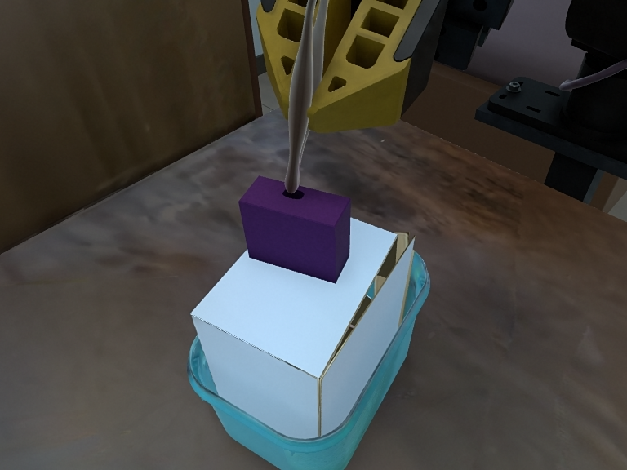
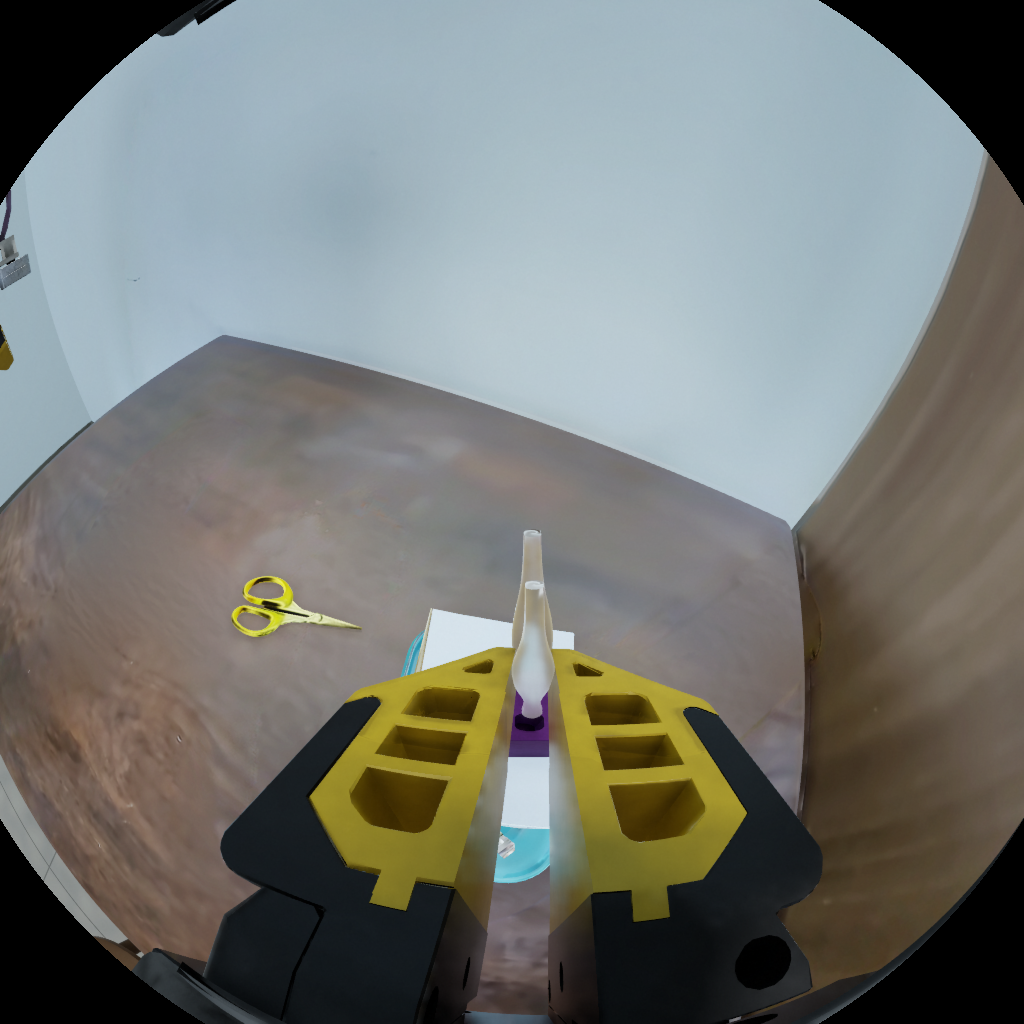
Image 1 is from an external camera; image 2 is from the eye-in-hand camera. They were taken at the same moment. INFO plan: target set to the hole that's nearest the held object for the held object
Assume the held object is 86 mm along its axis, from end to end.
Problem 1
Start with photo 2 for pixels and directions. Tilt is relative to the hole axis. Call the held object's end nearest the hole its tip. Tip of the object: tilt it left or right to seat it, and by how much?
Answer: Left by 11°
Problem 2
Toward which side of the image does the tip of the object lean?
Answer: Right
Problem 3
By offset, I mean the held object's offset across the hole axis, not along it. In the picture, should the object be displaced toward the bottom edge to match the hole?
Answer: Yes
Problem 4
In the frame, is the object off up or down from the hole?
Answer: up
